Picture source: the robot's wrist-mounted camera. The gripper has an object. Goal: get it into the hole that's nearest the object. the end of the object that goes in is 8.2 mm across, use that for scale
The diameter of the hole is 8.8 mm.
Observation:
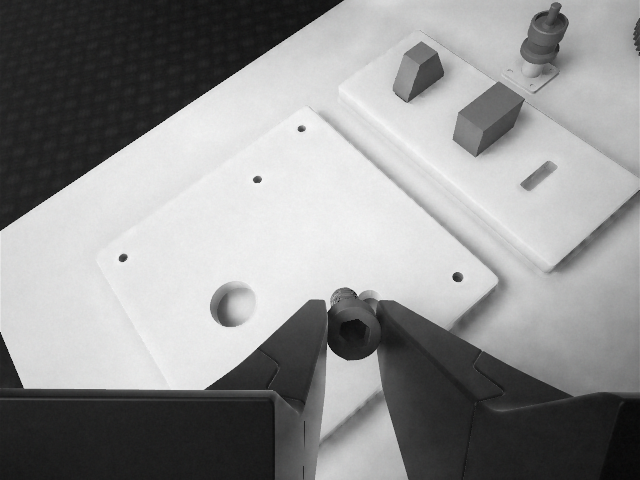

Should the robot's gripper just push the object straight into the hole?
Not yet. Swing the object's upper end 3 deg left and 34 deg away from the camera, pivoting on its leading end. Shift the object 7.9 mm right and 5.7 mm away from the camera. Then guide it straight in.
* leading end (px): (344, 300)
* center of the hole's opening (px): (369, 302)
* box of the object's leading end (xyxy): [329, 286, 358, 314]
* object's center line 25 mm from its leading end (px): (352, 330)
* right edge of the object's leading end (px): (358, 297)
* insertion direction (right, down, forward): [0.13, 0.42, 0.90]
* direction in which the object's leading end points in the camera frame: [-0.03, -0.14, 0.99]
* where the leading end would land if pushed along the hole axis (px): (350, 322)
